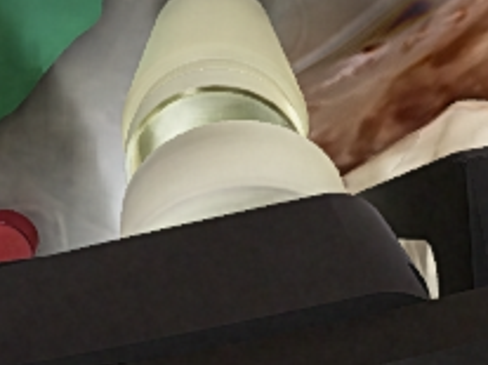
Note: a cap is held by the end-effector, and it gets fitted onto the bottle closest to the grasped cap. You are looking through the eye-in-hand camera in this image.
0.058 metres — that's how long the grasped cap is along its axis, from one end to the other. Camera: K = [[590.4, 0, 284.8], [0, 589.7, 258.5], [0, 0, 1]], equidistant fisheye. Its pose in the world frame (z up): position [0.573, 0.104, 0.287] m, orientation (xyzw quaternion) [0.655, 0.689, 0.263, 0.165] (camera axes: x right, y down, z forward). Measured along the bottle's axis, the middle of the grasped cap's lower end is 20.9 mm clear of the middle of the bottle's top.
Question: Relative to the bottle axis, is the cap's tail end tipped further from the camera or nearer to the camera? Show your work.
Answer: Leading end at (234, 218)
10 mm back along its center line: (238, 246)
If it were straight, that would be at (236, 241)
The difference has a component of 4.5 px further from the camera
At about 3.67 px/mm, that's 4.5 / 3.67 = 1.2 mm
Its tail end leans asin(1.2 / 10) = 7° that way, so its leading end points nearer to the camera
Final answer: Further
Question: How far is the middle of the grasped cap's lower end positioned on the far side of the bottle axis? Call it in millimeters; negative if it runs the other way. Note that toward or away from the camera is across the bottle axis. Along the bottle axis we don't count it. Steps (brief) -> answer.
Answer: Leading end at (234, 218), bottle at (216, 172)
Gap along the axis ≈ 20.9 mm
Pushed straight on, it lands at (231, 178)
Its miss has a component of 6.5 px further from the camera
Scale that way ≈ 3.3 px/mm
Offset = 6.5 / 3.3 = 2.0 mm
Final answer: 2.0
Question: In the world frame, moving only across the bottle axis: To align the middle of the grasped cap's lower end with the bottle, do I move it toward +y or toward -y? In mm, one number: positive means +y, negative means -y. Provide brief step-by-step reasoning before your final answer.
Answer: Move to the right ≈ -4.0 mm, along [-0.09, 1.00, 0.00]
Move further from the camera ≈ -2.0 mm, along [1.00, 0.09, 0.00]
y: -4.0 × 1.0 + -2.0 × 0.09 = -4.2 mm
Final answer: -4.2
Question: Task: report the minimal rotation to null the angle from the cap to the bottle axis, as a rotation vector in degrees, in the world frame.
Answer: [2, -7, 0]
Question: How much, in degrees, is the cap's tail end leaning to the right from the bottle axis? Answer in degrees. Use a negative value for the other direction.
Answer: 2
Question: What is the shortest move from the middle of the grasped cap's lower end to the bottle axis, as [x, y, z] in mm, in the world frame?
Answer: [-1.6, -4.2, 0.0]
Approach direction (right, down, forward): [-0.12, -0.58, 0.81]
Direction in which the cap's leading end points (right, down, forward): [-0.14, -0.67, 0.73]
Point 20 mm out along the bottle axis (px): (217, 210)
